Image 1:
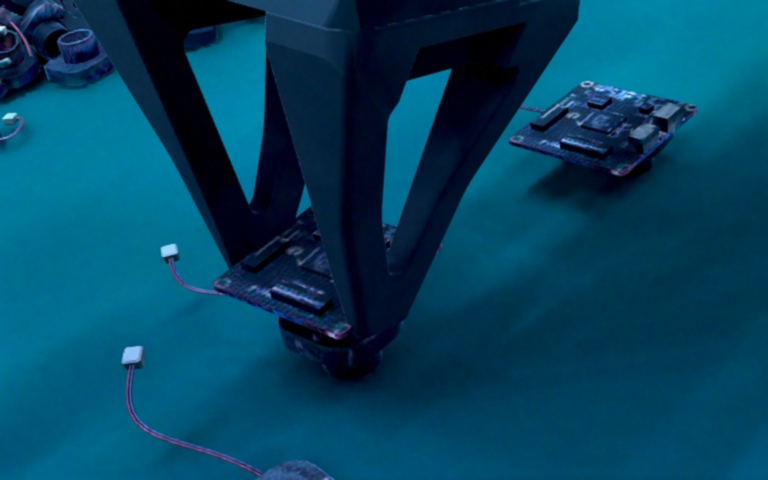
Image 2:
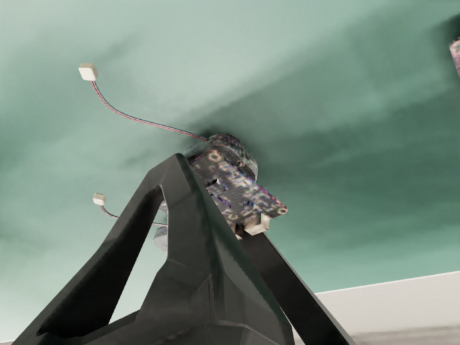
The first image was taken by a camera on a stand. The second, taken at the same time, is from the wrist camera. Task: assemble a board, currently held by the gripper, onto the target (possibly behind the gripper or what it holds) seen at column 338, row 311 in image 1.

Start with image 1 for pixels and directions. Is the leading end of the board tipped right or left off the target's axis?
Left
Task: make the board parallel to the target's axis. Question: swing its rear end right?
No
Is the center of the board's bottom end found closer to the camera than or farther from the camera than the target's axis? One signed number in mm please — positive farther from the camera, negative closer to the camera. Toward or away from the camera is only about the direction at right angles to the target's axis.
-0.3
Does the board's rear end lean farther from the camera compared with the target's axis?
No
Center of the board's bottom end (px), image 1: (328,269)
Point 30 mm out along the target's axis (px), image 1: (314,202)
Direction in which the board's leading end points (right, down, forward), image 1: [0.12, 0.82, 0.56]
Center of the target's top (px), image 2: (218,172)
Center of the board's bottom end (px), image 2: (212,198)
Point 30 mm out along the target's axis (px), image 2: (204,242)
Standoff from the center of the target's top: 12.1 mm
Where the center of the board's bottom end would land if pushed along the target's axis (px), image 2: (218,173)
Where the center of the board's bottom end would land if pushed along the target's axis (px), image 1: (338,312)
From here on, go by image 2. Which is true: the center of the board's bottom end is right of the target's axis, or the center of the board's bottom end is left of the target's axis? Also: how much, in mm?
0.1 mm left
